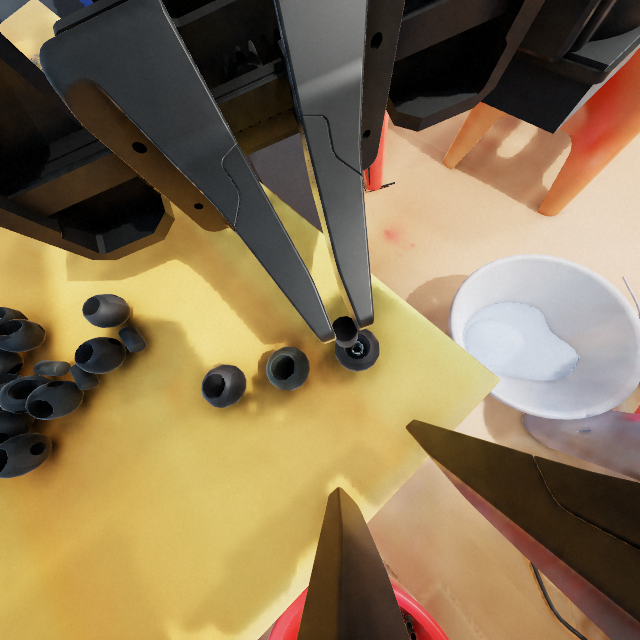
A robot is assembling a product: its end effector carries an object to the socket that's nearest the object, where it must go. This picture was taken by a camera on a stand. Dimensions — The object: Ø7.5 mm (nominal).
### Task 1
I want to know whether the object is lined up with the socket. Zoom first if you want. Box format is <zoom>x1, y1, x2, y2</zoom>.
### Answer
<zoom>300, 280, 400, 380</zoom>
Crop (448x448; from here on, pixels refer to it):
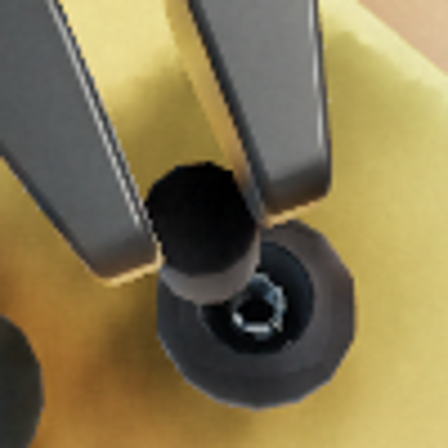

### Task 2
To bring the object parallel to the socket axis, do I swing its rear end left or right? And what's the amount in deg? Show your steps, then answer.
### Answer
Bottom at x=206, y=254
10 mm back along its center line: x=201, y=226
If it were straight, that would be at x=200, y=228
The difference has a component of 1.2 px right
At about 15.11 px/mm, that's 1.2 / 15.11 = 0.1 mm
Its rear end leans asin(0.1 / 10) = 1° that way, so its bottom points left
Answer: left, 1°

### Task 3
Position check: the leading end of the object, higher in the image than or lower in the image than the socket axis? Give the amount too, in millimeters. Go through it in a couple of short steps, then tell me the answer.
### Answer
Bottom at x=206, y=254, socket at x=254, y=297
Gap along the axis ≈ 8.2 mm
Pushed straight in, it lands at x=211, y=271
Its miss has a component of 26.6 px up in the image
Scale that way ≈ 11.91 px/mm
Offset = 26.6 / 11.91 = 2.2 mm
Answer: higher, 2.2 mm
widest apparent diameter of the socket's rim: 112 px
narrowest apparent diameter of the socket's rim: 108 px
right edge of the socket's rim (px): x=310, y=295
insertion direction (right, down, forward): [0.16, 0.25, 0.96]
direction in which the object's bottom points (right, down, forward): [0.15, 0.26, 0.95]
